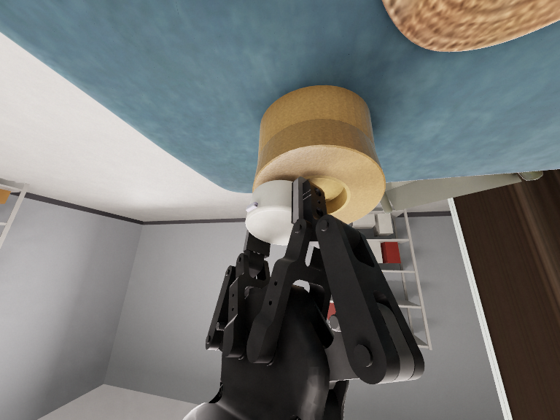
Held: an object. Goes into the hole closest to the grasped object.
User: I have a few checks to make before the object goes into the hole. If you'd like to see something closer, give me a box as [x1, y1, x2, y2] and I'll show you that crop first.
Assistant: [190, 100, 430, 340]
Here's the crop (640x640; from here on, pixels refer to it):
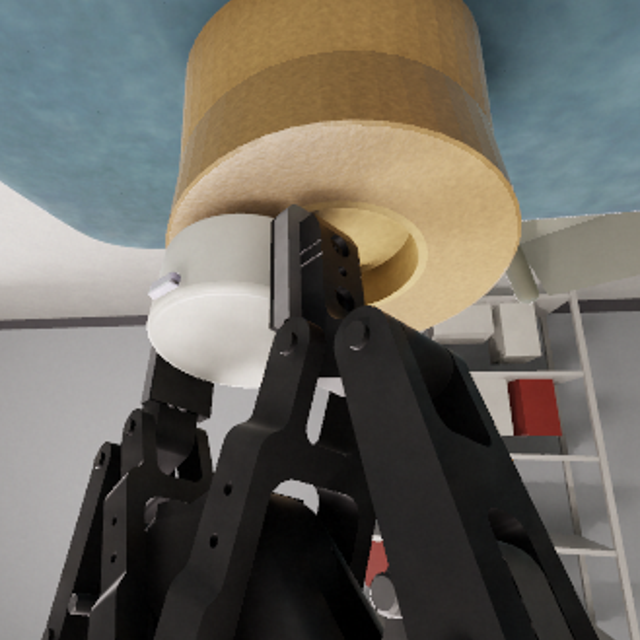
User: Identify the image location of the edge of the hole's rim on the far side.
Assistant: [327, 310]
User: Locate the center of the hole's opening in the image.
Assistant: [333, 266]
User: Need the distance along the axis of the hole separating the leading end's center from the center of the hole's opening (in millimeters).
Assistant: 10.6 mm
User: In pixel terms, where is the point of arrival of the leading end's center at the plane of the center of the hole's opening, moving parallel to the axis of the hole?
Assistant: [249, 250]
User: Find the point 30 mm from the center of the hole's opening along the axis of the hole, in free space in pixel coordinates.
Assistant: [337, 343]
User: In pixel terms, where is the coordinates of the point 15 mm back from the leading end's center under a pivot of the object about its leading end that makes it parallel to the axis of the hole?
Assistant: [244, 314]
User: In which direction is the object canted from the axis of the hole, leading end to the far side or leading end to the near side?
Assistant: far side
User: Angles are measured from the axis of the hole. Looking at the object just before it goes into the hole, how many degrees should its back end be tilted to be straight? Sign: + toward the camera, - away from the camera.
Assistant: -2.5°
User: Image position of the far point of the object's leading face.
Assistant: [252, 323]
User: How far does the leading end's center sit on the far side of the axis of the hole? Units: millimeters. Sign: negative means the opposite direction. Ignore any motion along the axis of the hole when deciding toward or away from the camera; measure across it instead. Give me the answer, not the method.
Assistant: -8.5
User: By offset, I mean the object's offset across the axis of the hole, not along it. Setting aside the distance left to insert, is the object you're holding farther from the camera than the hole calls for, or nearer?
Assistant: Nearer
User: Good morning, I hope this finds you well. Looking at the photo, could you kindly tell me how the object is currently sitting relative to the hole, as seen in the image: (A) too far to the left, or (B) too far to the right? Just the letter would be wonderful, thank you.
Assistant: A
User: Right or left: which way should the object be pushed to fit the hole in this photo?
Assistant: It should be pushed to the right.
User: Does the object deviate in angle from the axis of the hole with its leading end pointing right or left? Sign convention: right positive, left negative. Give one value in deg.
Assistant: 1.6
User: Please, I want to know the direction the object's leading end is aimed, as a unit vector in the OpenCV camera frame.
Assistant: [0.10, -0.79, 0.60]
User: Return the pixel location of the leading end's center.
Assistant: [247, 275]
